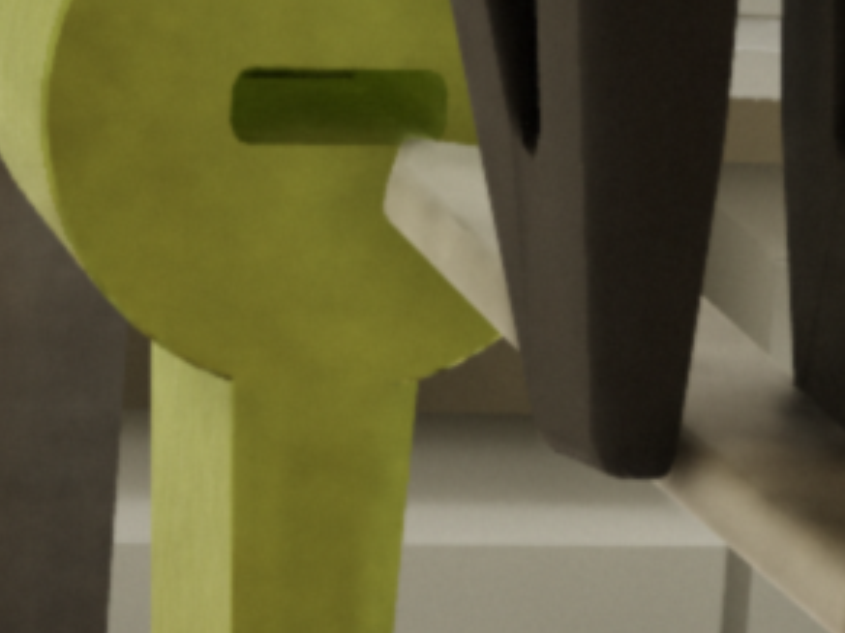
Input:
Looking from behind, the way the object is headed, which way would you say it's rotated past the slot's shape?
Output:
Clockwise.

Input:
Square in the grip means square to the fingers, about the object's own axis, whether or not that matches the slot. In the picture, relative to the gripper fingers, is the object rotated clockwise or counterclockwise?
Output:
It's rotated clockwise.

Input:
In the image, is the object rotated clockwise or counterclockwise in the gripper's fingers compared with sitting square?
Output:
clockwise

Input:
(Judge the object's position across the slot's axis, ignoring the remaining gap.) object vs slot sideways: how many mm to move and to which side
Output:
2.6 mm, left

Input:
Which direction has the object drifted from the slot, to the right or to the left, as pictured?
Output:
It has drifted to the right.
